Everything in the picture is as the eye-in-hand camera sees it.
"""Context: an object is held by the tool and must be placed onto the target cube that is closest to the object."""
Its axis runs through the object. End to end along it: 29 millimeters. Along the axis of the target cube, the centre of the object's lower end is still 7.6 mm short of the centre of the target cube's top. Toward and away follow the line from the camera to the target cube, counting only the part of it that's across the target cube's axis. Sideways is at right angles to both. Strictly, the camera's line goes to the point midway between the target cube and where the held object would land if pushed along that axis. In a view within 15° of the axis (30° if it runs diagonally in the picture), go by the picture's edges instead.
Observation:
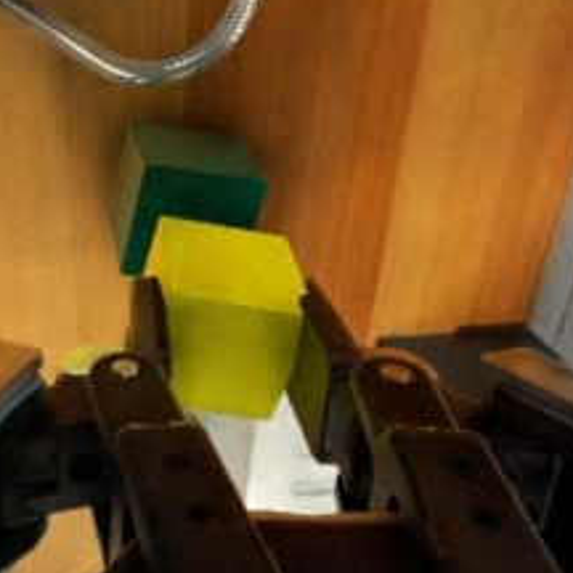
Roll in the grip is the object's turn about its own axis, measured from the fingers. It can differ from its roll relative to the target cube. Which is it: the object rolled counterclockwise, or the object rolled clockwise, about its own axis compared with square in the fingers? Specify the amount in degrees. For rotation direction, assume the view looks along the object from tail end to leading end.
11° clockwise
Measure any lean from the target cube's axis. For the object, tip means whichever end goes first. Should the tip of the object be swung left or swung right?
It should be swung left.
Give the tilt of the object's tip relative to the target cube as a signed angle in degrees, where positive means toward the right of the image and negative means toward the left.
+6°
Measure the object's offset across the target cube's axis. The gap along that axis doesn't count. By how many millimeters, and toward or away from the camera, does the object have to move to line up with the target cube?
8.5 mm toward the camera.
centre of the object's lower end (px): (205, 277)
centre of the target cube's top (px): (193, 230)
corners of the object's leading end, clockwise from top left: (160, 214), (286, 236), (247, 334), (131, 315)
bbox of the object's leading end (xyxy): [131, 214, 286, 334]
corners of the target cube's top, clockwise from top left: (145, 164), (271, 181), (236, 289), (119, 276)
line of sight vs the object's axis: 36°
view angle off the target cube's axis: 31°
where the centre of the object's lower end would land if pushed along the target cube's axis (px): (199, 260)
